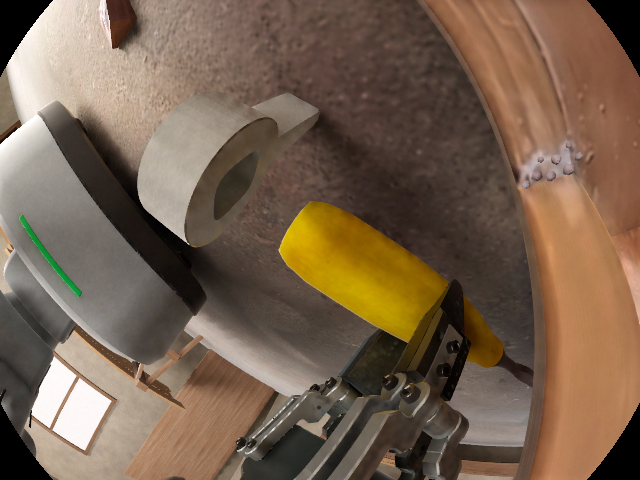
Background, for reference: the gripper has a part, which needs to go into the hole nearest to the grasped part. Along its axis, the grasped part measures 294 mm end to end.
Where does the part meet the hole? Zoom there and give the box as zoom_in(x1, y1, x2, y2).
zoom_in(160, 80, 480, 400)
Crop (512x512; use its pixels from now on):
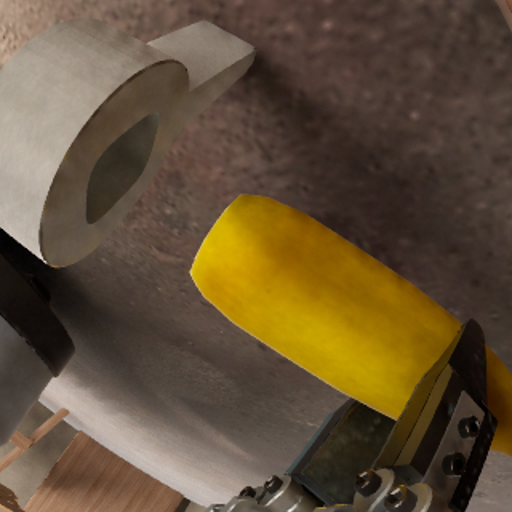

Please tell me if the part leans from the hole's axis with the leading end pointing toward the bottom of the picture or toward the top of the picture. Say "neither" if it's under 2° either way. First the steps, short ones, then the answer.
Leading end at [211, 231]
50 mm back along its center line: [359, 327]
If it were straight, that would be at [359, 327]
The difference has a component of 0.3 px toward the top of the picture
At about 3.47 px/mm, that's 0.3 / 3.47 = 0.1 mm
Its rear end leans asin(0.1 / 50) = 0° that way
=> neither
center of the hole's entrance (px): [122, 168]
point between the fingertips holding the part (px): [441, 341]
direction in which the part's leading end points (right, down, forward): [-0.84, -0.54, -0.06]
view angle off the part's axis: 86°

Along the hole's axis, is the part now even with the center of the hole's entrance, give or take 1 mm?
no
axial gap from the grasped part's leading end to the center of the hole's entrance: 31.3 mm
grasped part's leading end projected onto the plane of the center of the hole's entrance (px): [120, 171]
